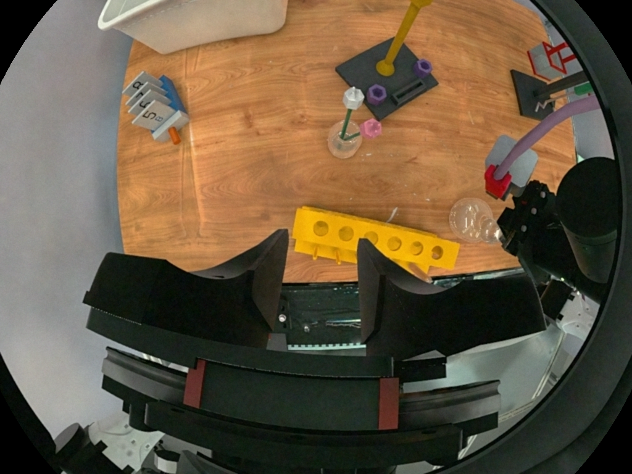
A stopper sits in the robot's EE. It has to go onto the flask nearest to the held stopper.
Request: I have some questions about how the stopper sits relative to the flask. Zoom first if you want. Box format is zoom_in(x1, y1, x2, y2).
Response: zoom_in(450, 190, 550, 290)
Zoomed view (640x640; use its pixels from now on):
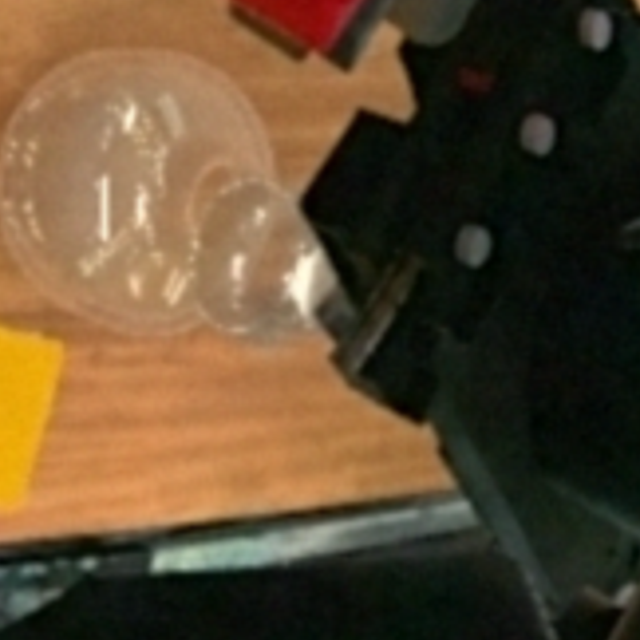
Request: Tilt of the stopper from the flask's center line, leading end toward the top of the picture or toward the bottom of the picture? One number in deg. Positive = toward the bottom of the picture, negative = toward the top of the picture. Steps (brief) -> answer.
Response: Leading end at (245, 255)
30 mm back along its center line: (323, 284)
If it were straight, that would be at (323, 276)
The difference has a component of 7.7 px toward the bottom of the picture
At about 4.59 px/mm, that's 7.7 / 4.59 = 1.7 mm
Its tail end leans asin(1.7 / 30) = 3° that way, so its leading end points toward the top of the picture
So: -3
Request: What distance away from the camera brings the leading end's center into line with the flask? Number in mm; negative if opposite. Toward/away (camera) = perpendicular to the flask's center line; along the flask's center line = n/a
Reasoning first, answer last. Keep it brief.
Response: Leading end at (245, 255), flask at (229, 209)
Gap along the axis ≈ 14.5 mm
Pushed straight on, it lands at (211, 246)
Its miss has a component of 10.0 px nearer to the camera
Scale that way ≈ 3.03 px/mm
Offset = 10.0 / 3.03 = 3.3 mm
So: +3.3
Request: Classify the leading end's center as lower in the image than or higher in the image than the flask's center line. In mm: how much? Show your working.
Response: Leading end at (245, 255), flask at (229, 209)
Gap along the axis ≈ 14.5 mm
Pushed straight on, it lands at (211, 246)
Its miss has a component of 40.2 px toward the bottom of the picture
Scale that way ≈ 4.12 px/mm
Offset = 40.2 / 4.12 = 9.8 mm
So: Lower, 9.8 mm
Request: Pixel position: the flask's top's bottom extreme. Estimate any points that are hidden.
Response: (217, 269)
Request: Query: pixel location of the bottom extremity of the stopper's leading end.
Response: (225, 335)
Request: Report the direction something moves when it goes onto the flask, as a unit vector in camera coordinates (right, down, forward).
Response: [0.04, -0.17, 0.98]
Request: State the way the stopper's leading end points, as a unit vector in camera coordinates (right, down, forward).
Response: [0.03, -0.23, 0.97]
